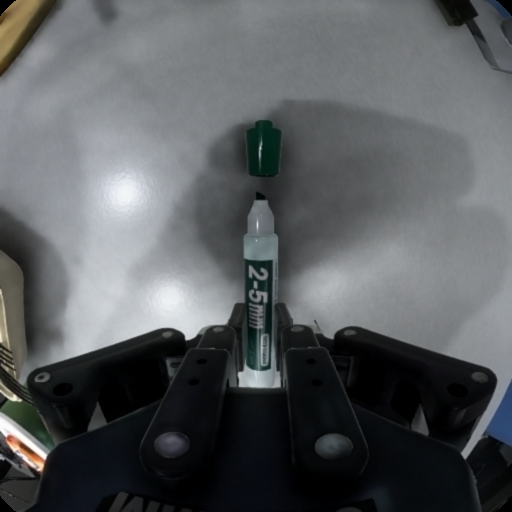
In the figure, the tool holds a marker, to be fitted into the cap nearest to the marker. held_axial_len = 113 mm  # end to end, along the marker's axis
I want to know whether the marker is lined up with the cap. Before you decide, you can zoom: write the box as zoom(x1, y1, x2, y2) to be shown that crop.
zoom(200, 160, 300, 260)
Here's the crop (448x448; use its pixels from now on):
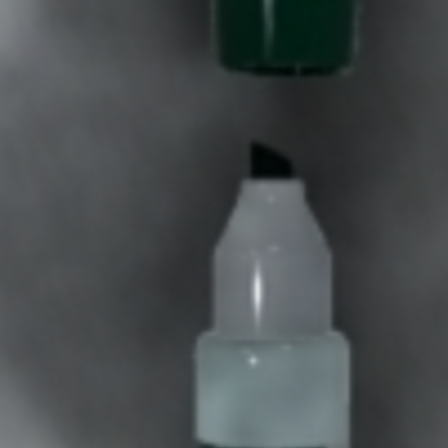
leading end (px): (263, 140)
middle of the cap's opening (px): (284, 70)
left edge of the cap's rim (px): (224, 70)
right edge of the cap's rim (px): (345, 71)
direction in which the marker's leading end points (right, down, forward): [-0.01, -0.98, -0.18]
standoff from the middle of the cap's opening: 0.8 cm
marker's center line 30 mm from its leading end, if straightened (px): (261, 401)
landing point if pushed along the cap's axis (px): (264, 70)

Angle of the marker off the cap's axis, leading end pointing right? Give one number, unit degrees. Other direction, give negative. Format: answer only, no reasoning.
-1

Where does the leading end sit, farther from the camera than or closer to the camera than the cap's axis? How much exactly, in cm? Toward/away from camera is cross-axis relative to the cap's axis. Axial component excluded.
Hard to tell from this view: probably between 1.5 cm closer and 1.2 cm farther. A closer look or another angle would help.
